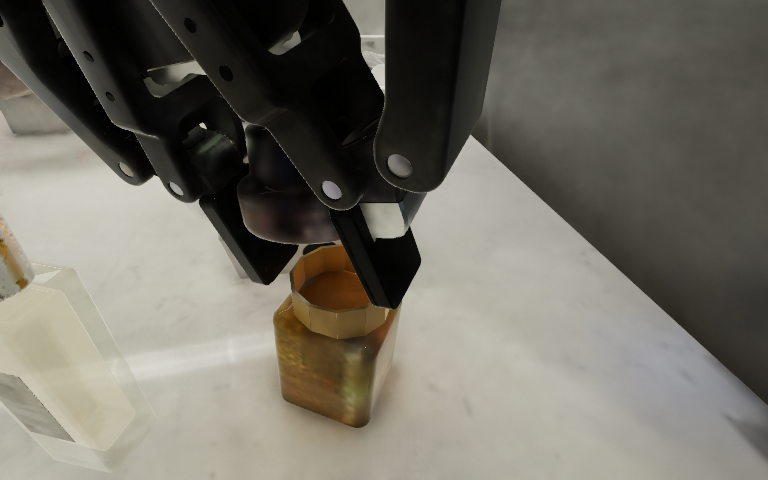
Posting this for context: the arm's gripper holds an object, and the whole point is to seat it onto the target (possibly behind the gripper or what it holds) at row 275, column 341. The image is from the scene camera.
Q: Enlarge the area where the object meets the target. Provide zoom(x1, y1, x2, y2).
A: zoom(150, 90, 450, 390)
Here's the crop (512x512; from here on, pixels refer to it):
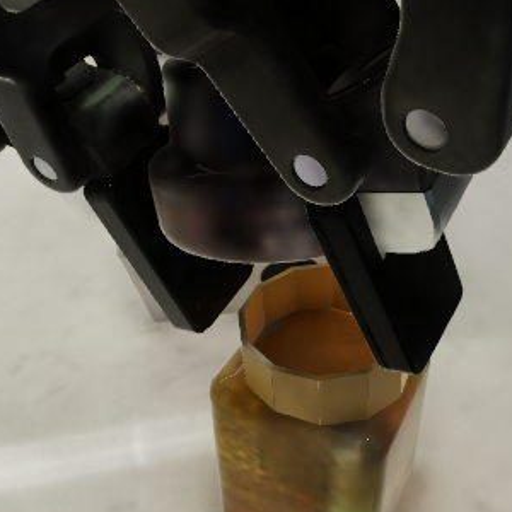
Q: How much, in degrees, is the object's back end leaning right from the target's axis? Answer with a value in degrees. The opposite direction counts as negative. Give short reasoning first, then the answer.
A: Lower end at (290, 219)
10 mm back along its center line: (282, 167)
If it were straight, that would be at (288, 172)
The difference has a component of 5.5 px left
At about 5.72 px/mm, that's 5.5 / 5.72 = 1.0 mm
Its back end leans asin(1.0 / 10) = 6° that way, so its lower end points right
=> -6
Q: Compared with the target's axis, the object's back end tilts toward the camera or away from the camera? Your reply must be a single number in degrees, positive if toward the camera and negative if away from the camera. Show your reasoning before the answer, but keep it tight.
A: Lower end at (290, 219)
10 mm back along its center line: (282, 167)
If it were straight, that would be at (288, 172)
The difference has a component of 6.7 px away from the camera
At about 2.83 px/mm, that's 6.7 / 2.83 = 2.4 mm
Its back end leans asin(2.4 / 10) = 14° that way, so its lower end points toward the camera
=> -14
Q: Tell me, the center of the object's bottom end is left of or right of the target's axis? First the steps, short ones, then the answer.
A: Lower end at (290, 219), target at (326, 315)
Gap along the axis ≈ 31.5 mm
Pushed straight on, it lands at (296, 344)
Its miss has a component of 30.5 px left
Scale that way ≈ 4.67 px/mm
Offset = 30.5 / 4.67 = 6.5 mm
=> Left
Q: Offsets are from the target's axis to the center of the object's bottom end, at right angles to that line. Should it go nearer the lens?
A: No
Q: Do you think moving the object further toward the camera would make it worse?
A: Yes
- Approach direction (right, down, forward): [-0.05, 0.80, 0.60]
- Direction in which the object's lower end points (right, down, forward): [0.08, 0.91, 0.40]
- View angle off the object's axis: 70 degrees
